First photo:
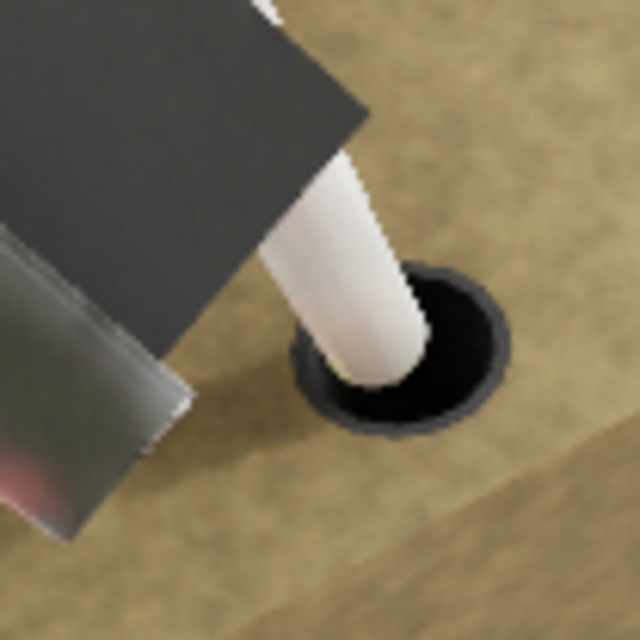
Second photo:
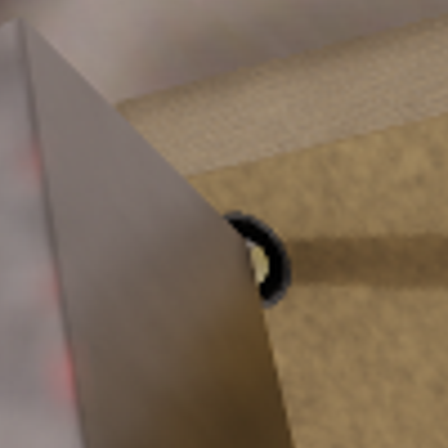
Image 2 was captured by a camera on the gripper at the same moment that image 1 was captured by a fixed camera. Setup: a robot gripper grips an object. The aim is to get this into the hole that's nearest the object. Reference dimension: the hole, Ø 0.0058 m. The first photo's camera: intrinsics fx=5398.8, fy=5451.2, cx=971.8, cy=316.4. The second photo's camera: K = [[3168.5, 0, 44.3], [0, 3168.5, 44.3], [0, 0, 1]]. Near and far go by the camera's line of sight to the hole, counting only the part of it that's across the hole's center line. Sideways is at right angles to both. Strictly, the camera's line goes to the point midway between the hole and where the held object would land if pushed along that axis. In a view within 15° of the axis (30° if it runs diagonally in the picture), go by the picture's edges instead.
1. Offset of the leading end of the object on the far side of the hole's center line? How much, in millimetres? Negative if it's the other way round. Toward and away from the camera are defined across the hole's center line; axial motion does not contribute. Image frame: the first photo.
-0.5

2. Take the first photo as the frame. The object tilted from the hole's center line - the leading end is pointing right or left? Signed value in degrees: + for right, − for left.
11

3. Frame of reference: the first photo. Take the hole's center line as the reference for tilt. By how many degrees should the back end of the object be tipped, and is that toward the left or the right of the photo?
11°, toward the right.

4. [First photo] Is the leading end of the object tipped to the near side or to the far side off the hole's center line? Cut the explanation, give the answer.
far side

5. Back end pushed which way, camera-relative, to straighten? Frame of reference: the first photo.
Away from the camera.
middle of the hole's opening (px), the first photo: [401, 349]
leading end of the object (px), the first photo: [377, 339]
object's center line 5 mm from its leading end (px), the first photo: [336, 271]
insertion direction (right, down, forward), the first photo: [-0.01, 0.61, 0.79]
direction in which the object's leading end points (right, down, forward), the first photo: [0.15, 0.41, 0.90]
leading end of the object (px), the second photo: [244, 264]
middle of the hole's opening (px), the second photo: [246, 260]
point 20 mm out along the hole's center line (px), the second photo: [67, 382]
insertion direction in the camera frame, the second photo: [0.60, -0.32, 0.74]
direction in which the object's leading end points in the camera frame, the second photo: [0.42, -0.17, 0.89]
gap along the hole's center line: 1.3 mm
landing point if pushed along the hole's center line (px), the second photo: [255, 256]
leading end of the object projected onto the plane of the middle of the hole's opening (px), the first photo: [380, 364]

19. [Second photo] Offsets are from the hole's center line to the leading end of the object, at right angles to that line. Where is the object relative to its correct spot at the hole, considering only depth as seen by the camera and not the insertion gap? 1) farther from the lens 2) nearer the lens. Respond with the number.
2

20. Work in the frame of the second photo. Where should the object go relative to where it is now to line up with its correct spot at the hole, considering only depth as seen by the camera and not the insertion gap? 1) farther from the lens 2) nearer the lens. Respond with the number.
1
